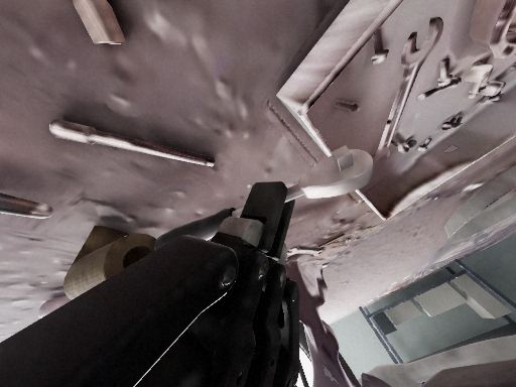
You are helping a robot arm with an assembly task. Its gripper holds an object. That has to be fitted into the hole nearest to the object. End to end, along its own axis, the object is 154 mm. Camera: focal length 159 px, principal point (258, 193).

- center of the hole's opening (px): (139, 260)
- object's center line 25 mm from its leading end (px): (181, 238)
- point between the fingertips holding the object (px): (275, 190)
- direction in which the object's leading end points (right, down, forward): [-0.86, 0.38, 0.34]
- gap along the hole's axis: 15.4 mm
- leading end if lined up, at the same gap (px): (151, 255)
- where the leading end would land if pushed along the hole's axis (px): (148, 252)
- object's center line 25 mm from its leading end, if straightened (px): (181, 238)
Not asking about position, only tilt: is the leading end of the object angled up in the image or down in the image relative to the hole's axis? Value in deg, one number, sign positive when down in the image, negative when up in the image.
0
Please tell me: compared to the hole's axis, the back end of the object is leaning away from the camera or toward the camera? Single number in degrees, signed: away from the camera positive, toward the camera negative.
0
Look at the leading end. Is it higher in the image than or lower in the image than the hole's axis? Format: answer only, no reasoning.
higher
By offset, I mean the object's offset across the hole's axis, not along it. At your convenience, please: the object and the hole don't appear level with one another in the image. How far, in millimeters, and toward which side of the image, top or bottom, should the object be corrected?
Toward the bottom, 3.6 mm
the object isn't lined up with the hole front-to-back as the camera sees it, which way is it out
back, away from the camera
